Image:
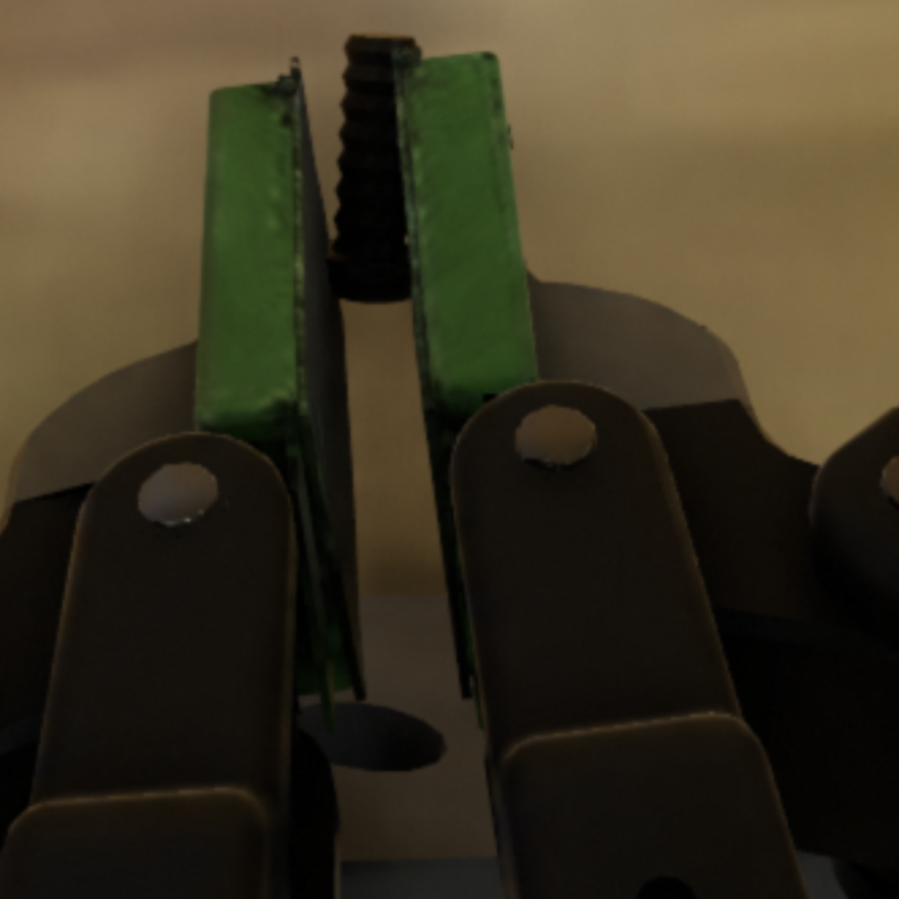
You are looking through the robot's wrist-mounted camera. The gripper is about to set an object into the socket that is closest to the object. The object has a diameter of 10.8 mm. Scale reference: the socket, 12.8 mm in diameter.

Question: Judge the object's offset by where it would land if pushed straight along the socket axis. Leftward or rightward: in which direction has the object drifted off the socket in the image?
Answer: Leftward
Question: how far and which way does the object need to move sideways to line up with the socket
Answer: 3 mm right
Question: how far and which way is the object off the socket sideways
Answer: 3 mm left
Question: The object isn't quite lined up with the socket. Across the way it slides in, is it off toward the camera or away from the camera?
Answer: toward
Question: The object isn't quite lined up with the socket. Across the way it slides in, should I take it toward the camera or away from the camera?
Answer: away
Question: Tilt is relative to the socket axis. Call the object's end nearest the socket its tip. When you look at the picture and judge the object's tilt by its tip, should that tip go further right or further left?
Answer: The tip should go further left.
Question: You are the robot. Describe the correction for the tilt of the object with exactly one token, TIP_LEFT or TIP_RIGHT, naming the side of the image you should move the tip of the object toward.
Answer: TIP_LEFT
